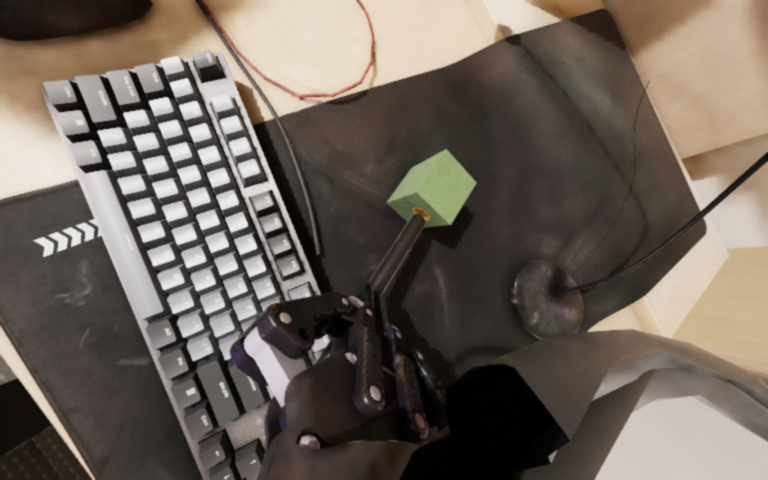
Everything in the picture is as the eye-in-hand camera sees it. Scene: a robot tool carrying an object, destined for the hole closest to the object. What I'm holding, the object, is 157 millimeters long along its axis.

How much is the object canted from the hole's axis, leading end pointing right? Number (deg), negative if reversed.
-1
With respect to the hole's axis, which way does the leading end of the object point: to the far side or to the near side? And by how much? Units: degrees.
far side, 9°
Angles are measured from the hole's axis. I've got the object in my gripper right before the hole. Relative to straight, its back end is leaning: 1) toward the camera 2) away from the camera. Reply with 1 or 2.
1
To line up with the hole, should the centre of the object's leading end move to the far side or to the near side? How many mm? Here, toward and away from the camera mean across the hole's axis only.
Hard to tell from this view: probably between 1.0 mm to the near side and 9.0 mm to the far side. I'd look again from closer, or from another side.
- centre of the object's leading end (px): [419, 218]
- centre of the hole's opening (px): [421, 214]
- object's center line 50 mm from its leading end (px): [393, 260]
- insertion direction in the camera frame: [0.55, -0.79, 0.26]
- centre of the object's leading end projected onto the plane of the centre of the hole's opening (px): [423, 213]
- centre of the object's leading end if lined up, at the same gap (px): [418, 219]
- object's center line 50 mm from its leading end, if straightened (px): [390, 261]
